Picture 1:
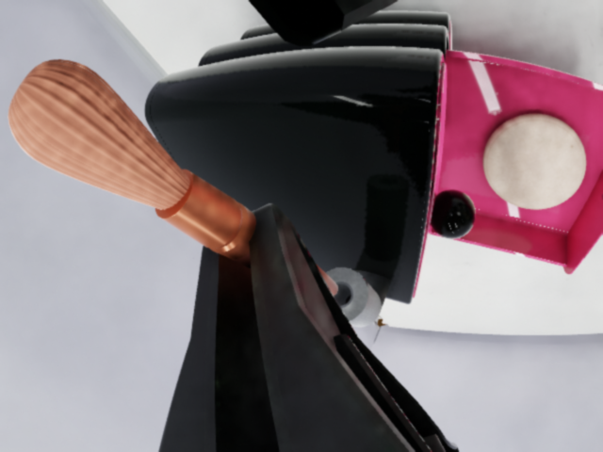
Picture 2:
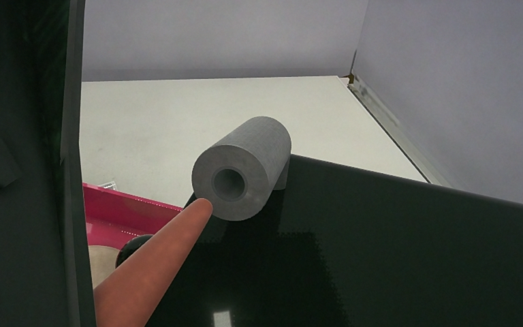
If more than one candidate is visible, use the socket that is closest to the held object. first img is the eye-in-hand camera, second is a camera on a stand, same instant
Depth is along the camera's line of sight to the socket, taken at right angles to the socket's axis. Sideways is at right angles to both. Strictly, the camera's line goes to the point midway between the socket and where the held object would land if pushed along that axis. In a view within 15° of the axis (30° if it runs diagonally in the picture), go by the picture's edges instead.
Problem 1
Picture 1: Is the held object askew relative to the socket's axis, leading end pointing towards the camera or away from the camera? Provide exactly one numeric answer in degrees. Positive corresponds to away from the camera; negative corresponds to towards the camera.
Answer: -1
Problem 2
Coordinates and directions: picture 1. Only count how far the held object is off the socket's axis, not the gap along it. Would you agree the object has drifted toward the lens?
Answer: Yes
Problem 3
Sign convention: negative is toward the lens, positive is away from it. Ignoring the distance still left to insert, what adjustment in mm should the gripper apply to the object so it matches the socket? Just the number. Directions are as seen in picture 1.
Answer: 2
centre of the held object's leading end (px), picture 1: (332, 289)
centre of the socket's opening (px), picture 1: (340, 294)
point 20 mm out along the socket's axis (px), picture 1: (329, 288)
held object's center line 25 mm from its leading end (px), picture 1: (312, 278)
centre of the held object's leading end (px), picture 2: (204, 206)
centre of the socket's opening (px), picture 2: (229, 184)
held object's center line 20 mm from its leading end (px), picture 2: (175, 239)
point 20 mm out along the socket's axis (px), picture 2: (209, 207)
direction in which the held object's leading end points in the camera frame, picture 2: [0.20, -0.30, 0.93]
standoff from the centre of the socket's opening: 20 mm
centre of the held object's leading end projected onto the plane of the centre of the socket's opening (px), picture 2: (225, 182)
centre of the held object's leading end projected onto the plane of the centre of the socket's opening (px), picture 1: (343, 295)
